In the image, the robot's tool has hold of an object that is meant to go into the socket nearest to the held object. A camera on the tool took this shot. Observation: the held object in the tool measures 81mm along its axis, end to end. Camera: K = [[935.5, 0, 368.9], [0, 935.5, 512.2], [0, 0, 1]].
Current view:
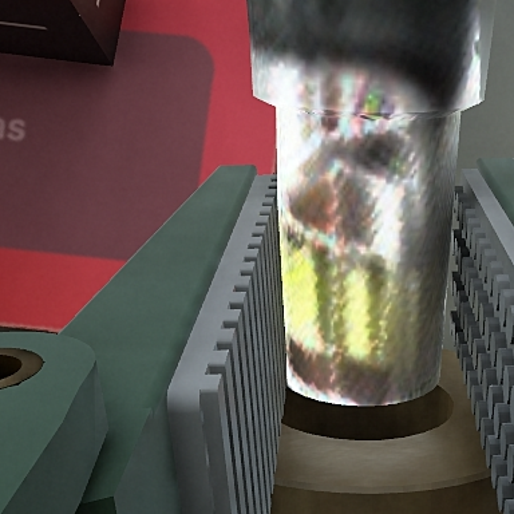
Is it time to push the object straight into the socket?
Not yet. Shift the object 6 mm away from the camera. Then slide it straight in.
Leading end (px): [360, 374]
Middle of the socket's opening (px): [356, 399]
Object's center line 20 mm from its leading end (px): [364, 213]
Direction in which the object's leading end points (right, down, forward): [-0.03, 0.87, 0.50]
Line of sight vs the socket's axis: 68°
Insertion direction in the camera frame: [-0.04, 0.87, 0.48]
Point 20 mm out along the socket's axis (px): [361, 251]
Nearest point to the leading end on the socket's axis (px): [357, 357]
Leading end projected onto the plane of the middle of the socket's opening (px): [359, 417]
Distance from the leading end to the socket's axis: 6 mm
